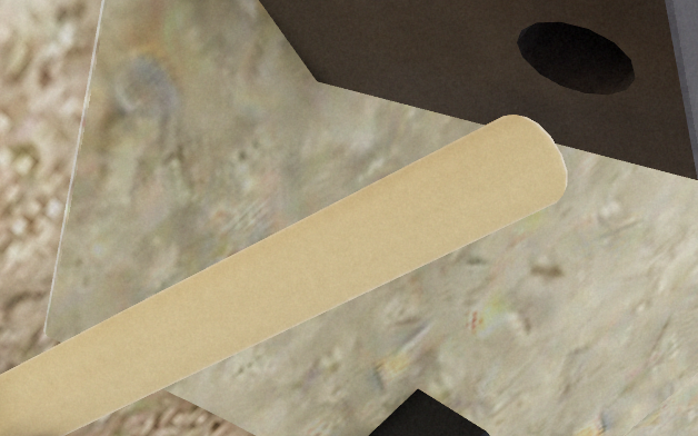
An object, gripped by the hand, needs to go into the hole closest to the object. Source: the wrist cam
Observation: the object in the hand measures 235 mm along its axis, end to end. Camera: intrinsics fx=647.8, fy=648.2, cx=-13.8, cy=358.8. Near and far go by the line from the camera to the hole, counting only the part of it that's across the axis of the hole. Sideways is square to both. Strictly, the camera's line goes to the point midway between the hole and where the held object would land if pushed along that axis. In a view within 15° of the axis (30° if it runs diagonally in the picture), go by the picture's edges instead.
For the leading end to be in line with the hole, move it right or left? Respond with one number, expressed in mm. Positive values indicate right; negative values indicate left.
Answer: -5
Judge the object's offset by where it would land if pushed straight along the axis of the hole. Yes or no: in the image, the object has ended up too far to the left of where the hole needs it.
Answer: No
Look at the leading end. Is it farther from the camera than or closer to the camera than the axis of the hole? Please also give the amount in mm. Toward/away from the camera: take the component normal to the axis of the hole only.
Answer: 3 mm closer
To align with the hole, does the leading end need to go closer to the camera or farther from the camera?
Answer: farther
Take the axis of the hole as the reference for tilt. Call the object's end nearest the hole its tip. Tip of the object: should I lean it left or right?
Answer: Left.
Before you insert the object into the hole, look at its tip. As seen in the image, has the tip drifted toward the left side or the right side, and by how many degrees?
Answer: The right side, 23 degrees
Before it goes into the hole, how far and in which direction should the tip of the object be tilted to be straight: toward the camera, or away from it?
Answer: 2° away from the camera
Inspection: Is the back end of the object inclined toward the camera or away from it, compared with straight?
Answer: The back end is inclined 2° away from the camera.
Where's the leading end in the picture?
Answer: (540, 153)
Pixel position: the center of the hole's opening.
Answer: (573, 59)
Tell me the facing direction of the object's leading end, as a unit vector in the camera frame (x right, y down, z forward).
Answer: [0.79, -0.46, -0.41]
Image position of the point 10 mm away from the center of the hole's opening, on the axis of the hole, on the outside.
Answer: (516, 121)
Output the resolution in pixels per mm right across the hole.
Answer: 7.9
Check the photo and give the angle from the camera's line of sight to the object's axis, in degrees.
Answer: 72
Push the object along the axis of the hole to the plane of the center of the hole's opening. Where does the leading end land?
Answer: (622, 66)
